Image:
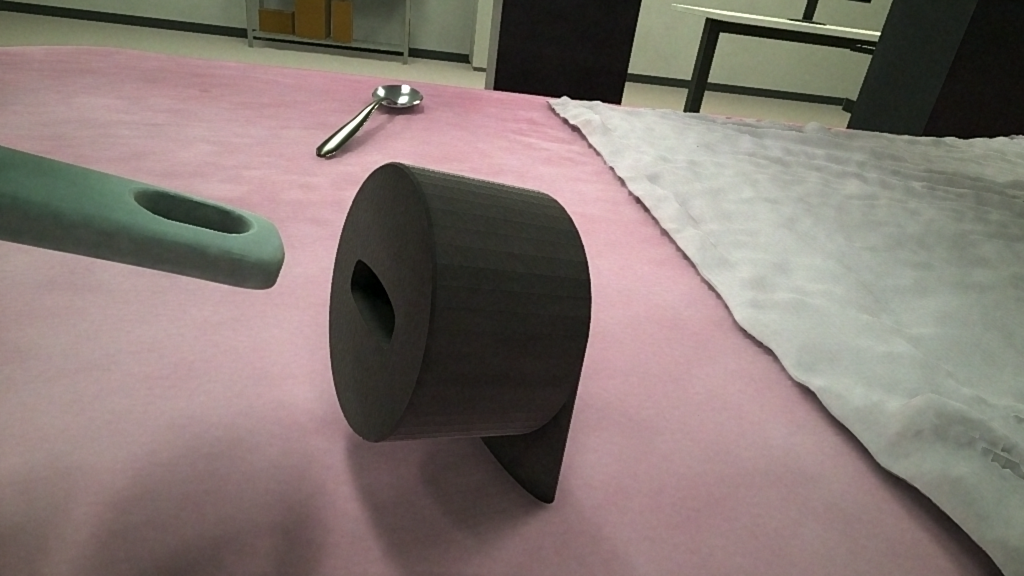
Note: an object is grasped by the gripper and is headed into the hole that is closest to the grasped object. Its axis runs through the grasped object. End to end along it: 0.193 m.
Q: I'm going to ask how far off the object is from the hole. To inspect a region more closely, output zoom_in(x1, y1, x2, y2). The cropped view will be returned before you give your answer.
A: zoom_in(0, 0, 490, 490)
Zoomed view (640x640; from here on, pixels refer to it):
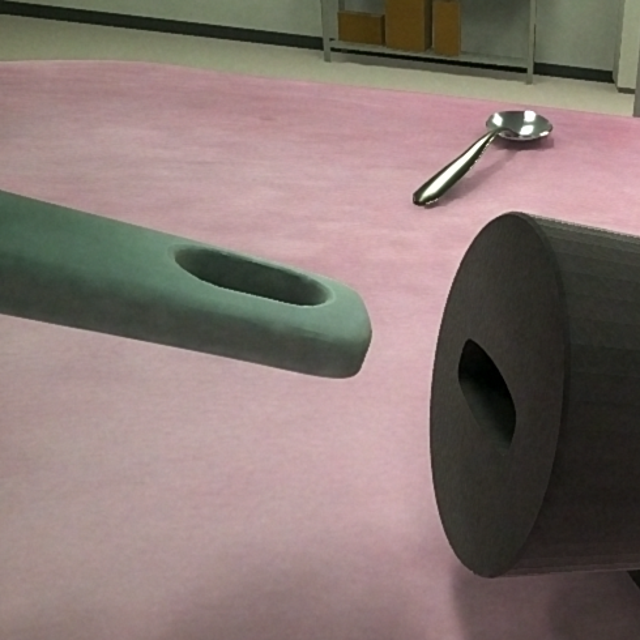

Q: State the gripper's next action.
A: Swing the object's tail end 7.6 degrees toward the bottom of the picture and 4.4 degrees away from the viewer, pivoting on its leading end. Shift the object 7 mm toward the bottom of the picture and 8 mm toward the viewer. Then guide it straight in.

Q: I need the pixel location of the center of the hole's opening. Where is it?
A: (484, 392)

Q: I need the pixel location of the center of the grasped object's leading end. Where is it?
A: (362, 331)

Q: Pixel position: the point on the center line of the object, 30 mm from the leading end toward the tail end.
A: (88, 265)

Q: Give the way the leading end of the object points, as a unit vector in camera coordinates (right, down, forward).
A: [0.77, 0.21, 0.60]

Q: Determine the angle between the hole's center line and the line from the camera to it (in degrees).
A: 69.5 degrees

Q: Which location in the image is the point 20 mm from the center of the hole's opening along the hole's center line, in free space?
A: (325, 380)

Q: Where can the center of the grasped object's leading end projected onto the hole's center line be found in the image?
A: (372, 384)

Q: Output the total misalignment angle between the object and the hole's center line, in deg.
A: 8.7 degrees

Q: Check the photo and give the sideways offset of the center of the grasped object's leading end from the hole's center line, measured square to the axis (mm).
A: 10 mm
